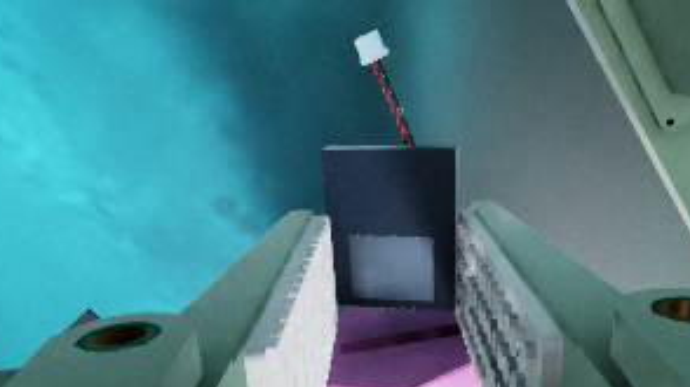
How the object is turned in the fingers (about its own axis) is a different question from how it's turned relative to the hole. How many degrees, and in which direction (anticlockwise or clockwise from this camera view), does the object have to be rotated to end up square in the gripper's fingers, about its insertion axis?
15°, anticlockwise
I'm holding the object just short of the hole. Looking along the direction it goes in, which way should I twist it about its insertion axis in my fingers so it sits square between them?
Counterclockwise
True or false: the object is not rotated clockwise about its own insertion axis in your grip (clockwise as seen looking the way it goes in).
False
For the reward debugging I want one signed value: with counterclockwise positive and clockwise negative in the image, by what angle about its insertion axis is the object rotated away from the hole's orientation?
-14°
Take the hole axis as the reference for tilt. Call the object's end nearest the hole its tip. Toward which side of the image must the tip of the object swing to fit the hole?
Right
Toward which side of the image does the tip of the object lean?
Left
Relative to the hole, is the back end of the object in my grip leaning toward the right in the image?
Yes
